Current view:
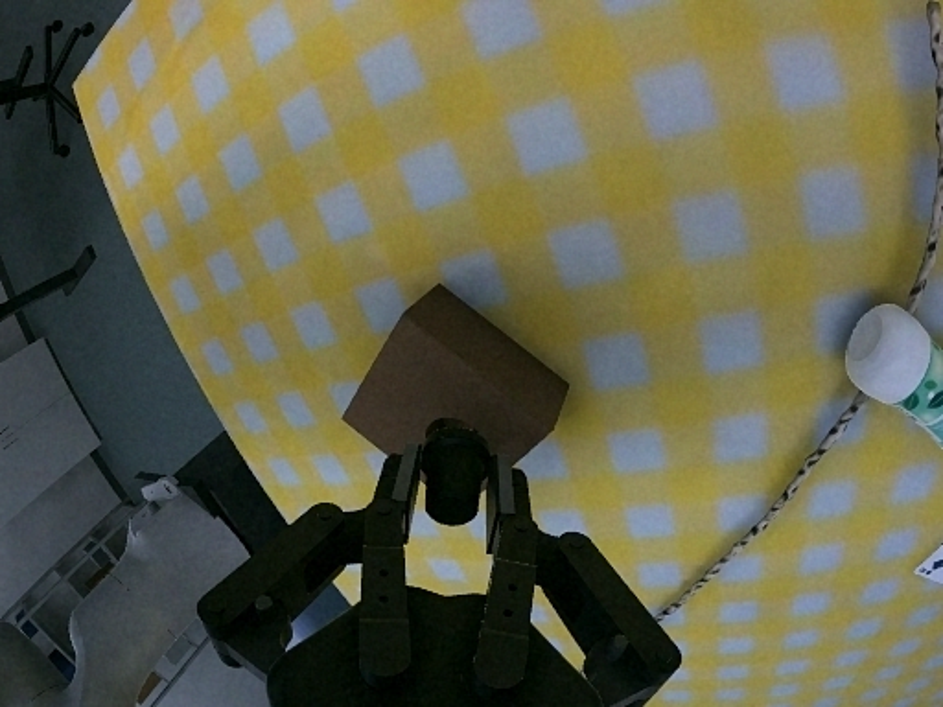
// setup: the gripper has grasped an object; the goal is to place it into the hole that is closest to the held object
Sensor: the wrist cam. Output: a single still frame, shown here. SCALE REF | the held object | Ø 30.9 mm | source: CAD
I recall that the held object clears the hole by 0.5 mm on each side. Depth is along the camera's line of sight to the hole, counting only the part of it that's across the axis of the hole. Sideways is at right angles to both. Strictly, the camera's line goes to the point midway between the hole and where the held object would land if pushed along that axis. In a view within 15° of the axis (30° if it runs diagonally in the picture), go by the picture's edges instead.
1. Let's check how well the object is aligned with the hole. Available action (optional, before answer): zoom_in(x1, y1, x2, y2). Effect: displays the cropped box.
zoom_in(350, 330, 590, 570)
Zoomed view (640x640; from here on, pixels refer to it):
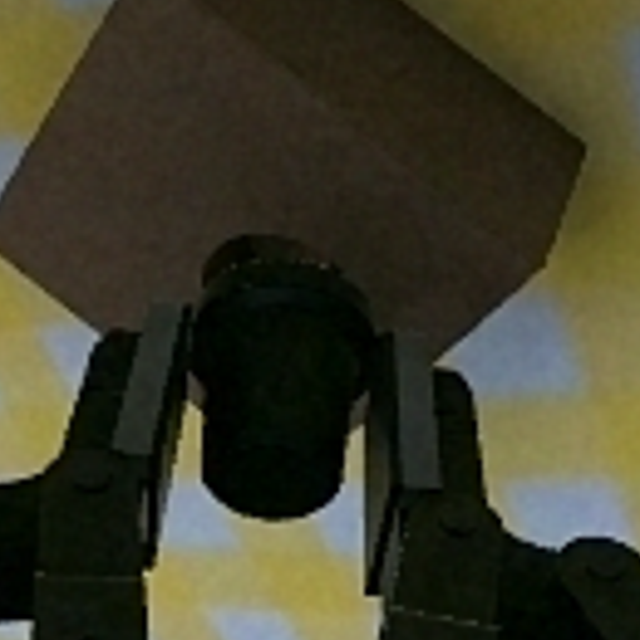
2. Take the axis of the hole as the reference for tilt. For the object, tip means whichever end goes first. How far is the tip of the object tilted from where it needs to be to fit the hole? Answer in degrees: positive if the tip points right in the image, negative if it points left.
-17°
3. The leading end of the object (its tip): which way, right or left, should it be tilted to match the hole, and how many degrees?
Right, 17°
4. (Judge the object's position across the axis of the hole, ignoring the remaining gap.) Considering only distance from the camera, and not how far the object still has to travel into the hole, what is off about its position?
It is too close to the camera
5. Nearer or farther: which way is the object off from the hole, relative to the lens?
Nearer
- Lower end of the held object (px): [284, 328]
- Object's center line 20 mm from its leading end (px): [276, 417]
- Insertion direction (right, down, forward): [0.35, -0.46, 0.81]
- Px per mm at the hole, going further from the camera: 3.8
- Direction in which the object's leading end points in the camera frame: [0.04, -0.51, 0.86]
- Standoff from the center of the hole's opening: 18.9 mm
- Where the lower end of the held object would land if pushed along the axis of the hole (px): [326, 260]
